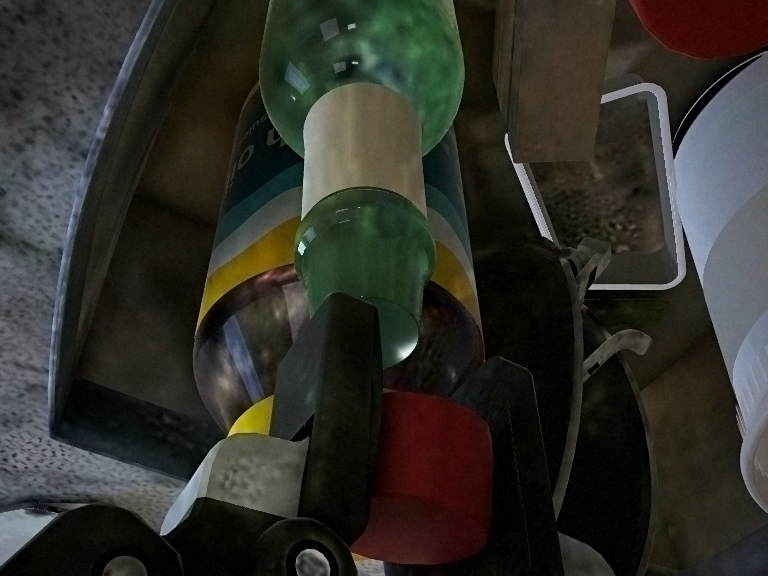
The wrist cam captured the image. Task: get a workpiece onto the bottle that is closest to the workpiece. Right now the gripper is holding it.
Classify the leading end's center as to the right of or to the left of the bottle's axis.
Right

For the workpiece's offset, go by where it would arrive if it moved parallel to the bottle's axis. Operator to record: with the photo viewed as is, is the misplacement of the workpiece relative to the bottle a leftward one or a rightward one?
Rightward

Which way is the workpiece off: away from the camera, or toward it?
toward

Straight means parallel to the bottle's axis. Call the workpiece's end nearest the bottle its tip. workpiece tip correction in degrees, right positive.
-8

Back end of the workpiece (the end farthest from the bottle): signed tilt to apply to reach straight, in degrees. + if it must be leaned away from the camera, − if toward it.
-8°

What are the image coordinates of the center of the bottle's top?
[366, 335]

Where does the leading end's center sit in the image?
[410, 433]

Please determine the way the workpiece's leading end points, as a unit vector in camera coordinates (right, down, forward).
[0.11, -0.78, 0.61]

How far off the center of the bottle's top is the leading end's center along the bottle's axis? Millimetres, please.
21.6 mm

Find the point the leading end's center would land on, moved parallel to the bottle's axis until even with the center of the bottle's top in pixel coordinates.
[404, 325]

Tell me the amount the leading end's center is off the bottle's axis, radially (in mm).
6.7 mm
